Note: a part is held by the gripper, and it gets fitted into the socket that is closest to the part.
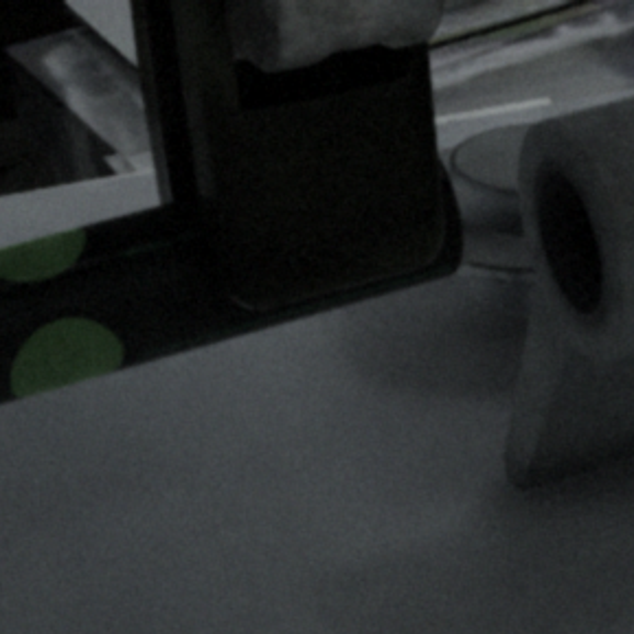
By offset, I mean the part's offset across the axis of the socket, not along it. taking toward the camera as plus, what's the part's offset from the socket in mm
+3.8 mm

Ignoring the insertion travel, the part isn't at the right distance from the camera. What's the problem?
It's too close to the camera.

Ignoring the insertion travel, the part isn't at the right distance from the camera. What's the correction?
Move it farther from the camera.

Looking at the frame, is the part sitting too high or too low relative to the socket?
Too high

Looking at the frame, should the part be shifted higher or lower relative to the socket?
Lower
